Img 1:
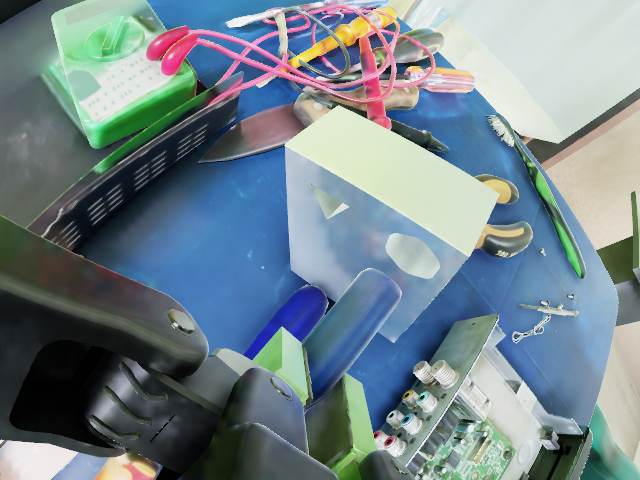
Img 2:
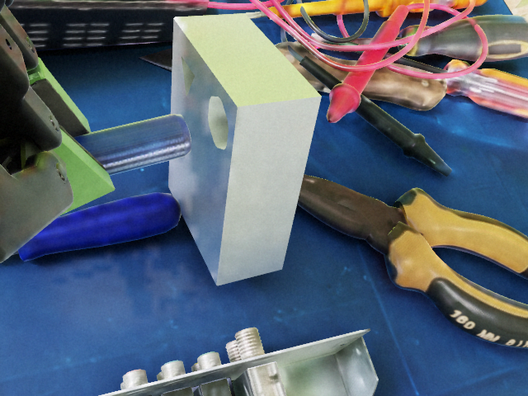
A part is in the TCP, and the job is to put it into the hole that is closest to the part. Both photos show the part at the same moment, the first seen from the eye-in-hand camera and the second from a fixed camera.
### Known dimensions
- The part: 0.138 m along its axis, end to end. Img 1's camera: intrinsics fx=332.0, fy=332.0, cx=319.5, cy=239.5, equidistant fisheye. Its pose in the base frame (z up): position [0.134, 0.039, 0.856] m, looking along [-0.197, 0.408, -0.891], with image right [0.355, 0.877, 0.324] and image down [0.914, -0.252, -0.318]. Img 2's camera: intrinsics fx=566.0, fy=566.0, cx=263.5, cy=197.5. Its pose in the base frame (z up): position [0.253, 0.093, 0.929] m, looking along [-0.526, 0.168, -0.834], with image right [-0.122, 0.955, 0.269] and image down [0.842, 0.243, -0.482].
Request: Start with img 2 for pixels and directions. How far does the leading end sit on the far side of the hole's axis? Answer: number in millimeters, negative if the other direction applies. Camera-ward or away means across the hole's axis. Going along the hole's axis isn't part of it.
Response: +5.0
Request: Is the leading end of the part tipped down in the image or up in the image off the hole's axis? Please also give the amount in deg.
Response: up, 6 degrees
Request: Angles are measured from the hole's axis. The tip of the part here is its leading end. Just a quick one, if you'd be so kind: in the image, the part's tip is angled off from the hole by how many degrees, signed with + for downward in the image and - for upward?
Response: -6°
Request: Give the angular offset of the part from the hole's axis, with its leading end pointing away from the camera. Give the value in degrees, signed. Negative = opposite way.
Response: -6
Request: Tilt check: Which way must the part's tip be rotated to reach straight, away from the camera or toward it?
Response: The tip must be rotated 6° away from the camera.
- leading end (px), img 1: (385, 280)
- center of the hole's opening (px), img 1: (411, 256)
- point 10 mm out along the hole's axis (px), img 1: (396, 279)
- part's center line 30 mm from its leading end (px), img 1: (325, 357)
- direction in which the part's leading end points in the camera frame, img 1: [0.63, -0.71, 0.33]
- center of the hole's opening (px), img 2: (217, 122)
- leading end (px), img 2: (187, 132)
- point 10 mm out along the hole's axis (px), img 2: (190, 126)
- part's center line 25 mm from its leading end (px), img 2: (116, 150)
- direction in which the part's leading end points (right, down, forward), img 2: [0.92, -0.27, 0.29]
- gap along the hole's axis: 9.9 mm
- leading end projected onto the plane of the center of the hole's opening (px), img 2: (213, 129)
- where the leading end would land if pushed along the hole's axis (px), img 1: (400, 259)
